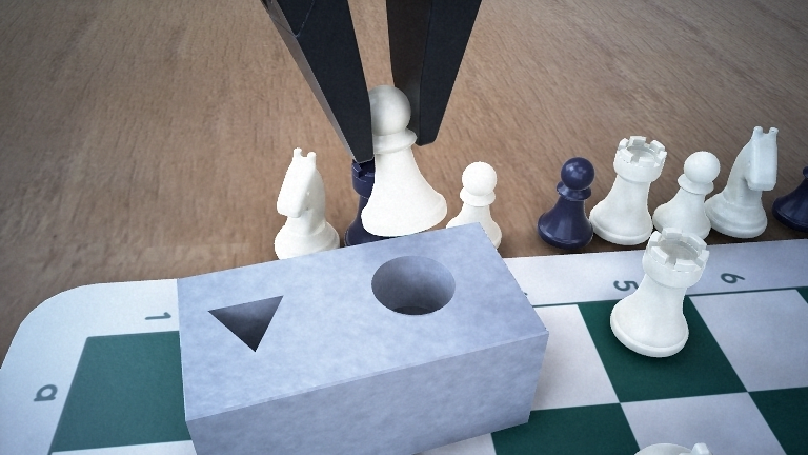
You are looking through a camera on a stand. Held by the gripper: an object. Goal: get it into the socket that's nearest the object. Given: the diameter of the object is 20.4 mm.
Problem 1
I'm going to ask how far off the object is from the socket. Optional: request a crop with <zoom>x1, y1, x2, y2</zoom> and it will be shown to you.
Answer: <zoom>240, 10, 640, 410</zoom>
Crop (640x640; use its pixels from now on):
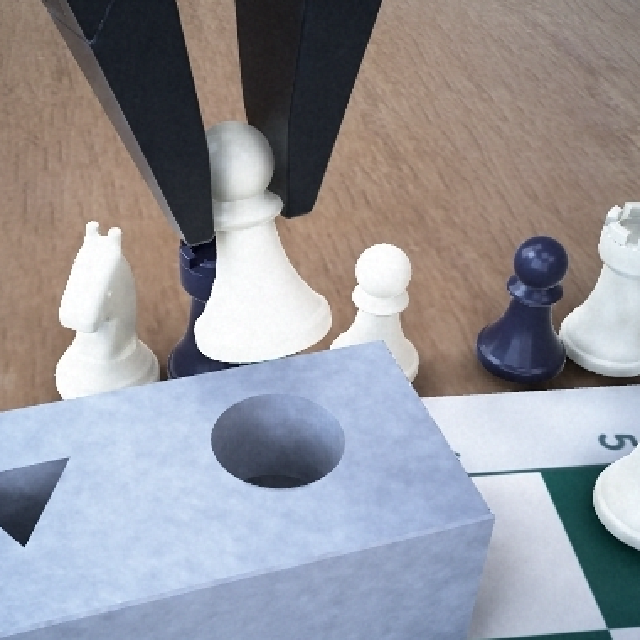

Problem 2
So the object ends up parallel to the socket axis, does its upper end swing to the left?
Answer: no

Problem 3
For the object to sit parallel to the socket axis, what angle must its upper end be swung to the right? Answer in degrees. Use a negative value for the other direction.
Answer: 12

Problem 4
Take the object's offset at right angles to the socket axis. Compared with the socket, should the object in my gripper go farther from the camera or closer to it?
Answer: It should go closer to the camera.

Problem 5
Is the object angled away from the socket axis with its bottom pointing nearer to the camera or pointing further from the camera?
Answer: nearer

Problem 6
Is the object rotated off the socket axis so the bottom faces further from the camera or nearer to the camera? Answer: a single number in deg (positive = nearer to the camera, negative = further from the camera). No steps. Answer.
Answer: 16
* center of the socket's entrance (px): (277, 438)
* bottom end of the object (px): (265, 336)
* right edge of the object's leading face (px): (332, 326)
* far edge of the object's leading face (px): (270, 310)
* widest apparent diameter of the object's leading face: 136 px
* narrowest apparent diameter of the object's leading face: 53 px
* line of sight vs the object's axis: 67 deg
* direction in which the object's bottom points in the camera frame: [0.17, 0.90, 0.40]
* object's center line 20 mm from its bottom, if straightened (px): (268, 223)
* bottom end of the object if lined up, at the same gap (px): (281, 348)
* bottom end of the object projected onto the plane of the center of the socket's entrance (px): (262, 426)
